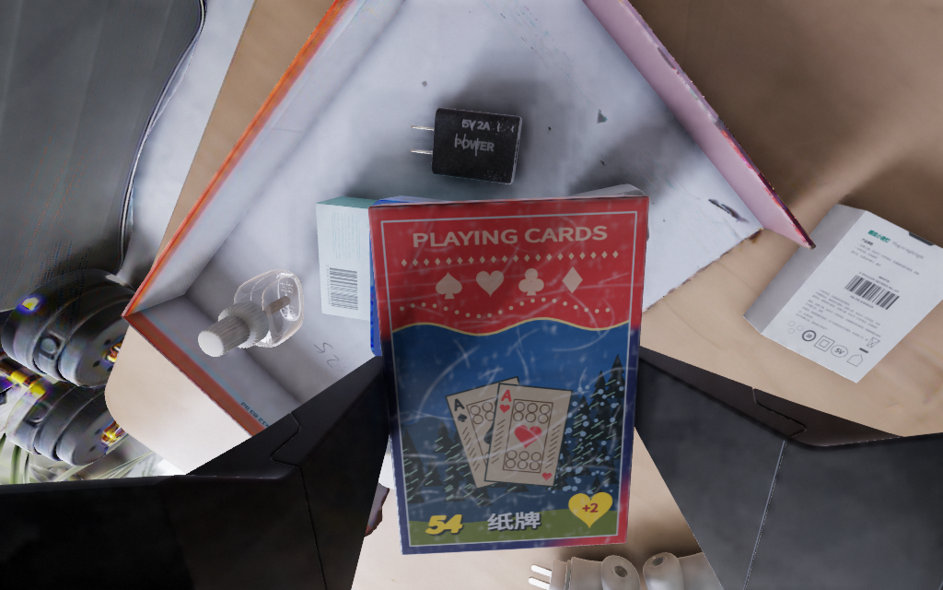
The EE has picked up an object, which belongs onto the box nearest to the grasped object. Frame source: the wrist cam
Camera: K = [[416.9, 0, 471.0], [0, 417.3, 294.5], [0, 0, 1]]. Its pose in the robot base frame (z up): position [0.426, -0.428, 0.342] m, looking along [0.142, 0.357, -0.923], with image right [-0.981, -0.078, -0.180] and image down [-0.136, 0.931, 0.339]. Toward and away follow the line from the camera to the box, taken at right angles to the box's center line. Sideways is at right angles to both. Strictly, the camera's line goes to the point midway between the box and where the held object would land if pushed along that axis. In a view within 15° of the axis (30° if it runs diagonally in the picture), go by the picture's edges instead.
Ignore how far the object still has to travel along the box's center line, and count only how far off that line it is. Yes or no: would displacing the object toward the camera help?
No
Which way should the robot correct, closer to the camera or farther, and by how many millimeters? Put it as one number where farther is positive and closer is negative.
+39.6 mm
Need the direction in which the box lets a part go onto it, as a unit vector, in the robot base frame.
[0.00, 0.00, -1.00]
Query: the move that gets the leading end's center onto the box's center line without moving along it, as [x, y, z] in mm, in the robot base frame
[51.1, 20.5, 0.0]
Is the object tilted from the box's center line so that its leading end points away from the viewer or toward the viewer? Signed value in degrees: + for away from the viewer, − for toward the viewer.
+11
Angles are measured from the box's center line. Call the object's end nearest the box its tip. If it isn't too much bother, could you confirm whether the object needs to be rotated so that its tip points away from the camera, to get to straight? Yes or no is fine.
No
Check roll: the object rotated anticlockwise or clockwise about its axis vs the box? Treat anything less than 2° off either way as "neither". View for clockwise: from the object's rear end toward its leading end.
anticlockwise
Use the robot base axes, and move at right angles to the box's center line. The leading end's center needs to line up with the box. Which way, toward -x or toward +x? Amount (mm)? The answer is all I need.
+x, 51.1 mm
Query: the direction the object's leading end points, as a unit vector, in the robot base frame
[0.21, 0.12, -0.97]
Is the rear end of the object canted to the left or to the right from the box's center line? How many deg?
right, 8°
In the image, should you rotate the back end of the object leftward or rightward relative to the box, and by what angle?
Leftward, 8°
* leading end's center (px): [503, 364]
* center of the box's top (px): [422, 292]
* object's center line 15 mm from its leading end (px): [510, 389]
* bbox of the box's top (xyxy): [367, 198, 486, 377]
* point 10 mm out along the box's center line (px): [416, 299]
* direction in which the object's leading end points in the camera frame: [-0.04, -0.25, 0.97]
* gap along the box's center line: 95.5 mm
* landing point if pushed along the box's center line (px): [524, 267]
